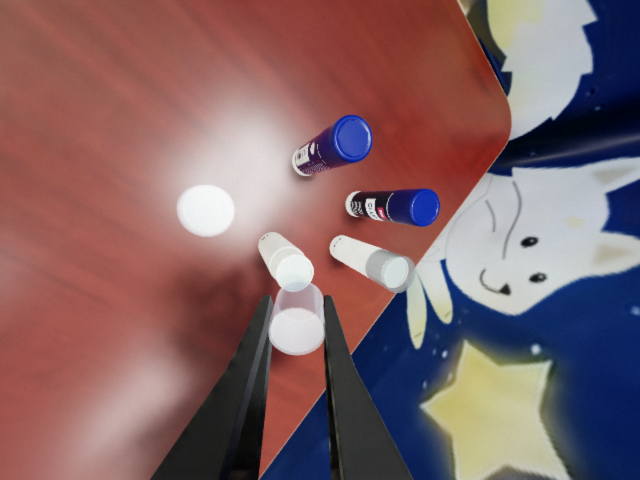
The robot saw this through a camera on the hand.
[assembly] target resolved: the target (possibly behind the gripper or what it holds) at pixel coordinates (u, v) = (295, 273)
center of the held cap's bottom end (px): (299, 301)
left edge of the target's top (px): (275, 275)
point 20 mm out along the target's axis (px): (305, 285)
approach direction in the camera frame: [-0.34, -0.16, 0.93]
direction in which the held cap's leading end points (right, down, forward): [-0.02, -0.30, 0.95]
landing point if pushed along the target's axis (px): (293, 292)
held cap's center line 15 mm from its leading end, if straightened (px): (308, 314)

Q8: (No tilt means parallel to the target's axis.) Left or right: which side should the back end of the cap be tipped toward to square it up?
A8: Right

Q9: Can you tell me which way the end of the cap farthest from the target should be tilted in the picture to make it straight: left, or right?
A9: Right

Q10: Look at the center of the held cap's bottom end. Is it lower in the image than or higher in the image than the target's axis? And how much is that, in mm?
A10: 11 mm lower

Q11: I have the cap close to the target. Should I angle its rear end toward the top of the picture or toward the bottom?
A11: Top

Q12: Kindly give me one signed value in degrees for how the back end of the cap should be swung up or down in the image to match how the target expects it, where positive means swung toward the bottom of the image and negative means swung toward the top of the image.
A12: -7.5°
